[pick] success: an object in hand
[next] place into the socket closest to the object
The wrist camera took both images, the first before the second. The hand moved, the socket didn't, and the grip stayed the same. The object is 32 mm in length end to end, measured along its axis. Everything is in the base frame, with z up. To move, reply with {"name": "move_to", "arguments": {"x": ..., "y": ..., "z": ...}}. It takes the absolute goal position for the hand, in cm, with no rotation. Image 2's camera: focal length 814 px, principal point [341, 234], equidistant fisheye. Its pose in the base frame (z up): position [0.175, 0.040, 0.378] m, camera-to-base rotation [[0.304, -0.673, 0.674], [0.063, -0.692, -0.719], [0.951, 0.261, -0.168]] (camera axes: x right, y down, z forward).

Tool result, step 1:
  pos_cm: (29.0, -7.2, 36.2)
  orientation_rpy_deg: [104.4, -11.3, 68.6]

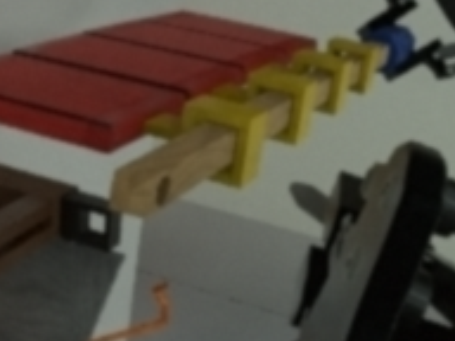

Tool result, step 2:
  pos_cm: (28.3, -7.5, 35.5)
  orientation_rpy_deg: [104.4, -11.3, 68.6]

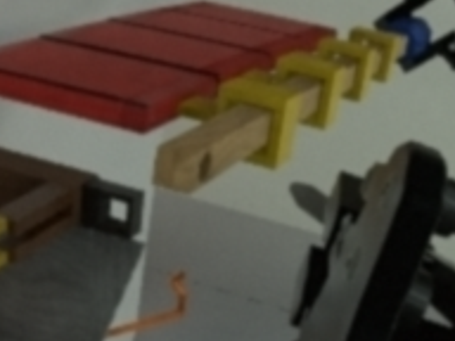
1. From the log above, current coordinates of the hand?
(28.3, -7.5, 35.5)
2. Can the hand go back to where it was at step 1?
{"name": "move_to", "arguments": {"x": 29.0, "y": -7.2, "z": 36.2}}
